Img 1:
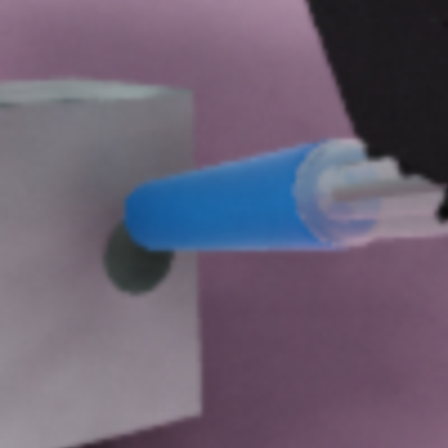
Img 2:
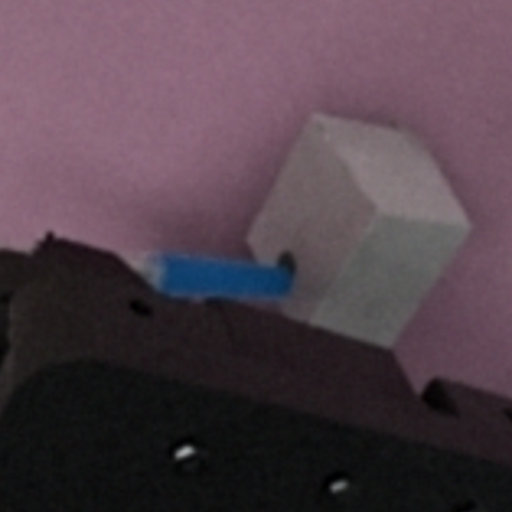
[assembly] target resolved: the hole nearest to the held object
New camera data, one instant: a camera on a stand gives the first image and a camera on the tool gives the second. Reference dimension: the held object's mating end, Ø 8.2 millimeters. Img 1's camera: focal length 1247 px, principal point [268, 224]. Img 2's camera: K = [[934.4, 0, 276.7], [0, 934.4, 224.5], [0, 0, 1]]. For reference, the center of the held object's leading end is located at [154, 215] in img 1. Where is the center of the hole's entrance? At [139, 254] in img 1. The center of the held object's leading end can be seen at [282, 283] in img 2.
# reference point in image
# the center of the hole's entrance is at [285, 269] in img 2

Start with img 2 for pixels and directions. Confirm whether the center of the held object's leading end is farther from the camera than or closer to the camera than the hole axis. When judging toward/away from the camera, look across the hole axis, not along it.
closer
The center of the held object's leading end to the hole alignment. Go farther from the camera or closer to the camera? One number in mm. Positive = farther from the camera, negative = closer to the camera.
3.2
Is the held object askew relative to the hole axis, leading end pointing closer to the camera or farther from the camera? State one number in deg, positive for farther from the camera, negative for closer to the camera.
14
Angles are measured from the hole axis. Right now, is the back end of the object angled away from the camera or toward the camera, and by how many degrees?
Toward the camera, 14 degrees
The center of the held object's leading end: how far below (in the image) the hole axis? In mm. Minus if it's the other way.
3.5
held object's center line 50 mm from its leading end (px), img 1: [398, 186]
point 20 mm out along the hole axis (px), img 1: [241, 284]
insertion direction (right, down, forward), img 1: [-0.60, -0.14, 0.78]
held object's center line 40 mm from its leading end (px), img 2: [157, 273]
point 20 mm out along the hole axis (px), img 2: [215, 262]
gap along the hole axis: 2.4 mm
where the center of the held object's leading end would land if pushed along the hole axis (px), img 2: [290, 283]
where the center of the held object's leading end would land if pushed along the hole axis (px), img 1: [142, 212]
